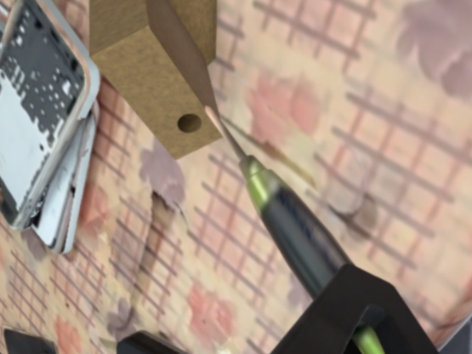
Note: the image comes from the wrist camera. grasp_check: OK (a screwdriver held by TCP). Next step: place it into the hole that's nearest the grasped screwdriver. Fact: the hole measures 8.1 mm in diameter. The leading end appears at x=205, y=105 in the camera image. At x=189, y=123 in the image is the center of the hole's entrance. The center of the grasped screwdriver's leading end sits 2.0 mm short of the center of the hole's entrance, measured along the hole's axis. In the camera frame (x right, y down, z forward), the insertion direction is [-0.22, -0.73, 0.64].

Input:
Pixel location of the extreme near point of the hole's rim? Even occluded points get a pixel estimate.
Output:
x=187, y=113

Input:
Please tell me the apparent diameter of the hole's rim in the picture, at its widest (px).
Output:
24

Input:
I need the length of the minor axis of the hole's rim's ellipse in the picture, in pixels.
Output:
19

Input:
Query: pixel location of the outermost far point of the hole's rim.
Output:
x=191, y=132

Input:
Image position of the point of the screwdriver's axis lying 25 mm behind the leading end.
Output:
x=243, y=158

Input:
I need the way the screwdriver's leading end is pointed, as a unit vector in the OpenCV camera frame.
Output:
[-0.51, -0.72, 0.47]

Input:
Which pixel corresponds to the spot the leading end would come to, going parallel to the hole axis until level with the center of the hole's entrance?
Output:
x=204, y=102

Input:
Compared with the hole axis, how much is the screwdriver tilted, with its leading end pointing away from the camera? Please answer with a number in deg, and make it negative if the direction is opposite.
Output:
-8

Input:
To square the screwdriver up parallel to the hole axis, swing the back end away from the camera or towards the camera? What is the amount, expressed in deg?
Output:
8° towards

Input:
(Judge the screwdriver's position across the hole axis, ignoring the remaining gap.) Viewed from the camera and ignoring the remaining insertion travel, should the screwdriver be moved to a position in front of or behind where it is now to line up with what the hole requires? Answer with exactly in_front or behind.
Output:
behind

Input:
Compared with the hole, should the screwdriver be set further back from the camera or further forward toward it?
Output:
Further back

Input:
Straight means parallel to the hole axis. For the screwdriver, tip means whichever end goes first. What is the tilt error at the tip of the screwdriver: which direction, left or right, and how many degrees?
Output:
Left, 18°

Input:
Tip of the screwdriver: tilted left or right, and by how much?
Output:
Left by 18°
